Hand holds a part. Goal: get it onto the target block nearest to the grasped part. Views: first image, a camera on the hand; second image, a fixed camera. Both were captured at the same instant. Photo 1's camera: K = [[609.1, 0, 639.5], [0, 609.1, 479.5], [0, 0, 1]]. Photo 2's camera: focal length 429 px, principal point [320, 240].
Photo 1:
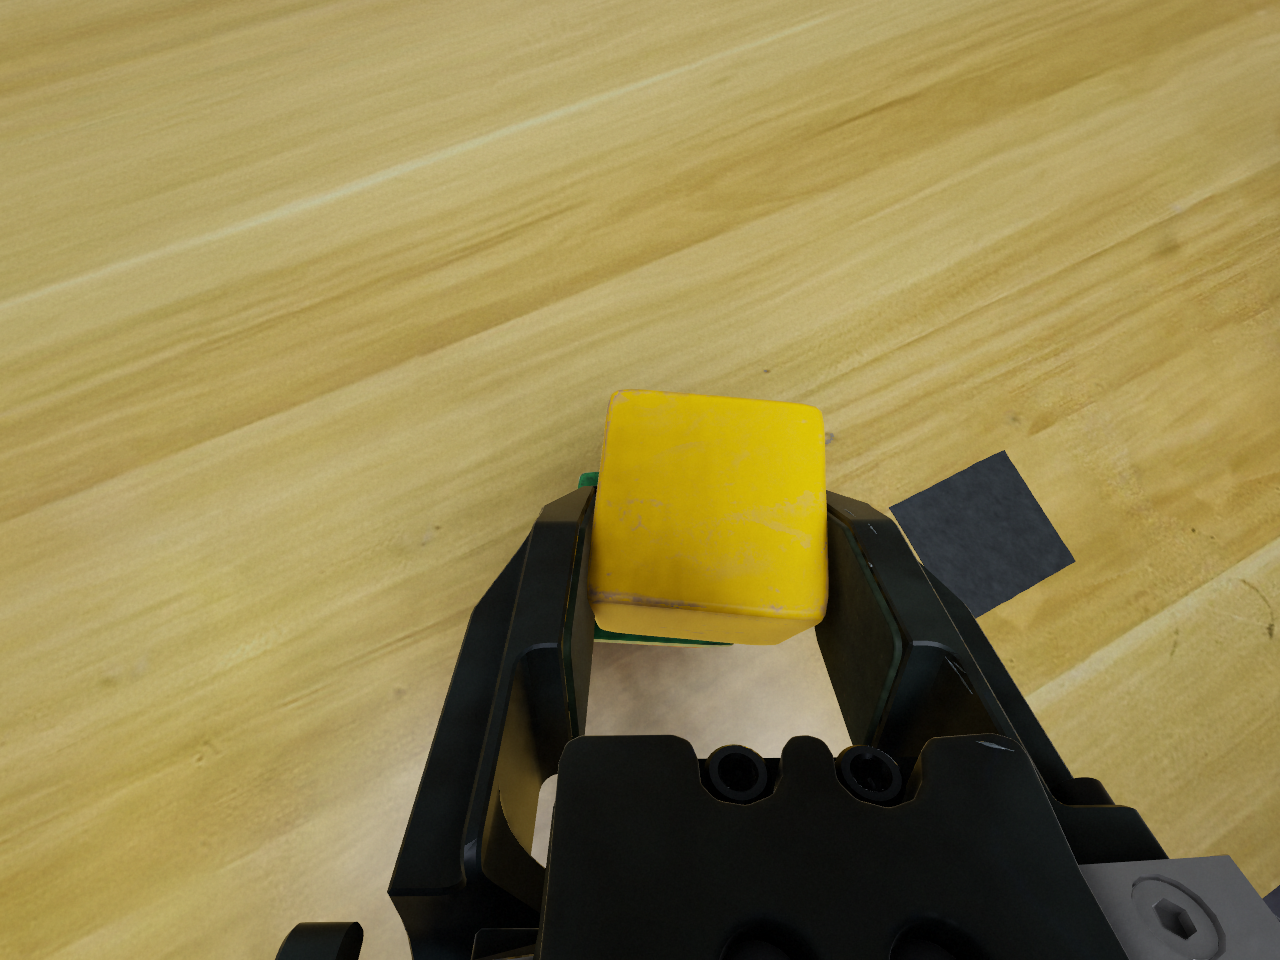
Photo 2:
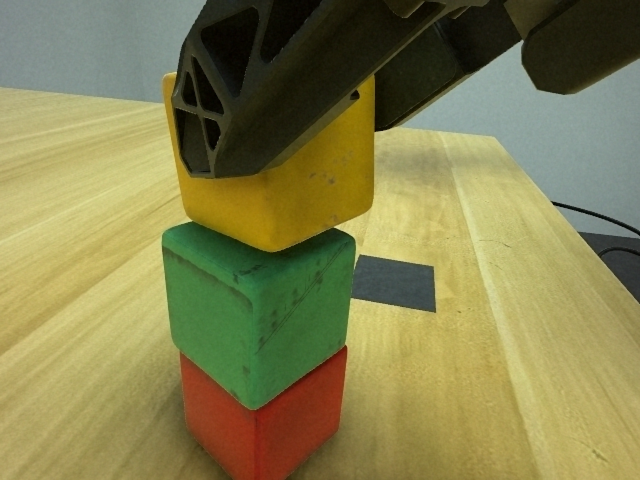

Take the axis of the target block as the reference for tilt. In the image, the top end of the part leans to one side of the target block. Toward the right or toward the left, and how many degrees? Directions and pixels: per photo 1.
Toward the left, 3°
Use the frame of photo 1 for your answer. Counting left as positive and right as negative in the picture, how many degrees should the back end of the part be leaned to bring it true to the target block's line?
-3°
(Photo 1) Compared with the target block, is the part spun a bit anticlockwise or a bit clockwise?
clockwise
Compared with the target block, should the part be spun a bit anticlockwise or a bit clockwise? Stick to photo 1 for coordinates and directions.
anticlockwise
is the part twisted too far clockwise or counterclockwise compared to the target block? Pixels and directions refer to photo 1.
clockwise
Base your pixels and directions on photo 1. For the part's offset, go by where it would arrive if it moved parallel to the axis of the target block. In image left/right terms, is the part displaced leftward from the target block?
No
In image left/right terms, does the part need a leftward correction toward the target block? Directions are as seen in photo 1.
Yes
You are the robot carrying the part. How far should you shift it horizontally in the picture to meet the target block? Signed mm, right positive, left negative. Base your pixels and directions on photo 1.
-8.0 mm
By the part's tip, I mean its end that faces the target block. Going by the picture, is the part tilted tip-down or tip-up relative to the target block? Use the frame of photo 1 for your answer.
tip-down
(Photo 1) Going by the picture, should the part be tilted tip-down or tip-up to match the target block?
tip-up
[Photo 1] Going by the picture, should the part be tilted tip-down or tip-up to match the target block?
tip-up
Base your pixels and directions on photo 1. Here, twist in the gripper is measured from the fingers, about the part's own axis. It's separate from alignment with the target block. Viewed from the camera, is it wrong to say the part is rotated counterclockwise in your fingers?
Yes
